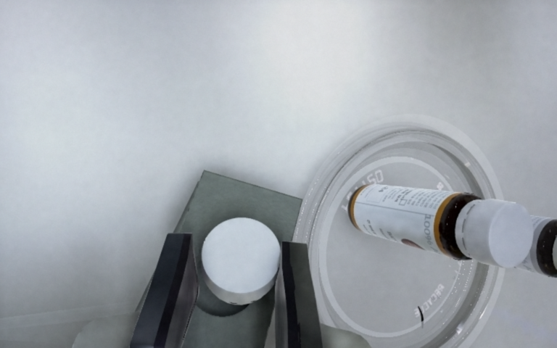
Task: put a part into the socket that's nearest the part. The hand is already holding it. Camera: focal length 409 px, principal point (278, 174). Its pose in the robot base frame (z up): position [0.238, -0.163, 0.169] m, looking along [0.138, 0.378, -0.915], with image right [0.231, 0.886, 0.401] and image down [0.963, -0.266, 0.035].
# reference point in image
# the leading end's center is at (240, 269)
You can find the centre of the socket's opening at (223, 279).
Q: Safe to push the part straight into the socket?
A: Not yet. Swing the part's tail end 6° down in the image, pivoting on its leading end. Shift the part 4.8 mm left. Then push it straight in.
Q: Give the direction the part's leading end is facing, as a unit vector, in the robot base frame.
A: [0.58, 0.09, -0.81]
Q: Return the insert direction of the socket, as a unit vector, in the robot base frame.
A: [0.50, 0.12, -0.86]
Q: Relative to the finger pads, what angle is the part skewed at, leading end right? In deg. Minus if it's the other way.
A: -1
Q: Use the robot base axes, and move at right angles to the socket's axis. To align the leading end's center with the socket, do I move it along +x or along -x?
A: -x
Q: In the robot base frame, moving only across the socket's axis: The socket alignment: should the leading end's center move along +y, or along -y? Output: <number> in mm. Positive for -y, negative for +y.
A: +4.4
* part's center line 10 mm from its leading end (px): (241, 257)
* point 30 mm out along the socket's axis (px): (223, 257)
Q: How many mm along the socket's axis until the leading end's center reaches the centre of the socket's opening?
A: Unclear from nearly end-on: roughly 4 to 19 mm. A side view would settle it.
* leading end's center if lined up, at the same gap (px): (223, 269)
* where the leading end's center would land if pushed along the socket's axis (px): (238, 279)
